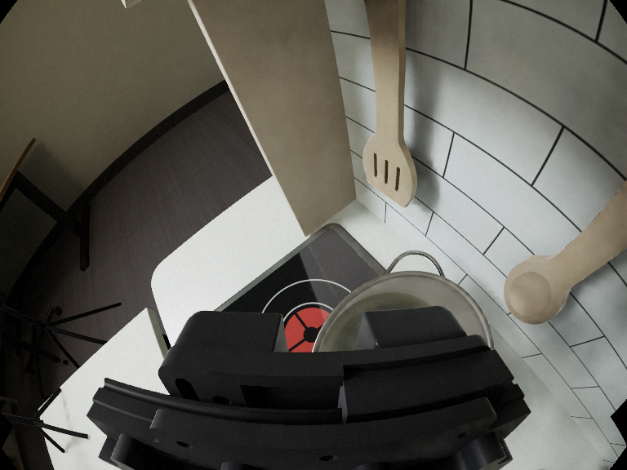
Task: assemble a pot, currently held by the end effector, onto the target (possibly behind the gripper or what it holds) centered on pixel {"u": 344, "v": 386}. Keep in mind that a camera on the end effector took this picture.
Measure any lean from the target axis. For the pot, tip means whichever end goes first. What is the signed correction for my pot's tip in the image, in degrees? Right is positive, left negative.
14°
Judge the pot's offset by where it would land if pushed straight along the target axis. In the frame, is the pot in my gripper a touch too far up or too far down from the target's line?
up
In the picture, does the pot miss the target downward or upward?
It misses upward in the picture.
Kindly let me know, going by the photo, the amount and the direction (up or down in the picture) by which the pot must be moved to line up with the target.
Down, 17.9 mm
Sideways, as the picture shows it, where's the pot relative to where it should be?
Too far right
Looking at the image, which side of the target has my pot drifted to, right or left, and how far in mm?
Right, 36.1 mm
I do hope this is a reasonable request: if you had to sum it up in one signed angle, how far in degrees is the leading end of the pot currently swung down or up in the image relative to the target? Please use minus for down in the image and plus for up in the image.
+9°
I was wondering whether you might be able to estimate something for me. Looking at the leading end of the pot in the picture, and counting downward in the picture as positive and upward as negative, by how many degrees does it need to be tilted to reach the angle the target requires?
+9°
